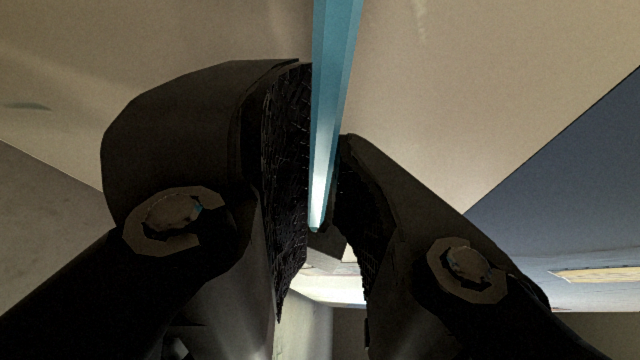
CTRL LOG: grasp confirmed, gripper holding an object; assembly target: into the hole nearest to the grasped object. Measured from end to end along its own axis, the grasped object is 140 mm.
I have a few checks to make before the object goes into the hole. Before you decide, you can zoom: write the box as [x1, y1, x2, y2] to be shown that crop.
[260, 180, 360, 280]
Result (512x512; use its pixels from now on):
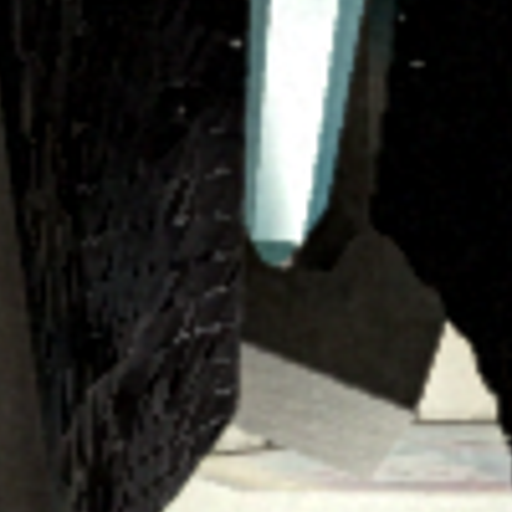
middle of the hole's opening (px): (309, 228)
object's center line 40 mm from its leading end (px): (296, 46)
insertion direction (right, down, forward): [-0.05, 0.44, 0.90]
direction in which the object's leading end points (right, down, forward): [-0.06, 0.53, 0.84]
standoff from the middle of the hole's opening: 2.6 mm
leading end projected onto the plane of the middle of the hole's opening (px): (271, 270)
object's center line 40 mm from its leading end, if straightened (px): (287, 106)
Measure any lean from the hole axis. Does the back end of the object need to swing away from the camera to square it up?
No
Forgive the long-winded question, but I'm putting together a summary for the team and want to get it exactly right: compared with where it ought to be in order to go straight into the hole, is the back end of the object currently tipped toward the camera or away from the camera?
Away
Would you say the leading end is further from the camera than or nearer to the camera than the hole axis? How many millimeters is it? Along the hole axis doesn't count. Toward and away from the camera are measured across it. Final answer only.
nearer, 4.5 mm
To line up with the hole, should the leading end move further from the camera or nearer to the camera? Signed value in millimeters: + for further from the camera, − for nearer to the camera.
4.5
